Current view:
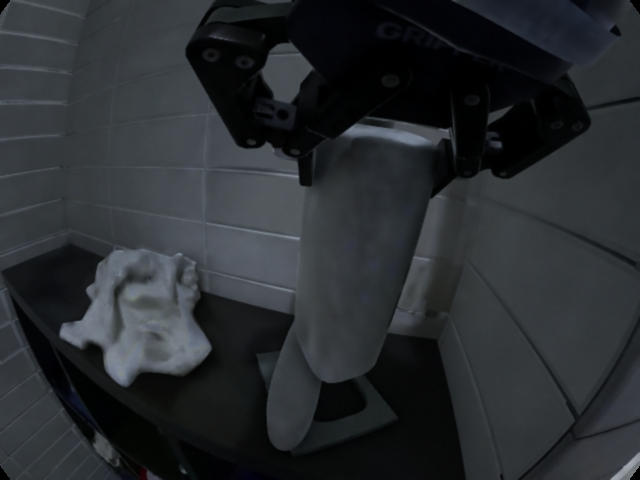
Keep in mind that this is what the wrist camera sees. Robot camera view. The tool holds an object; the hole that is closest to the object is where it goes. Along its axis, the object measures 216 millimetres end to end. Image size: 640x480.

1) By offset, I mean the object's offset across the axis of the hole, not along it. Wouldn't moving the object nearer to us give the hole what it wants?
Yes
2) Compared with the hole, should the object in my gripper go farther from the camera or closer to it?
It should go closer to the camera.
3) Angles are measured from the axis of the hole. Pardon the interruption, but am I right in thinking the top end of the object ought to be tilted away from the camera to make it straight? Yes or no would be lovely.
Yes
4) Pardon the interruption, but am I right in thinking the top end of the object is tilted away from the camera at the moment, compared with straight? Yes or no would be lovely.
No
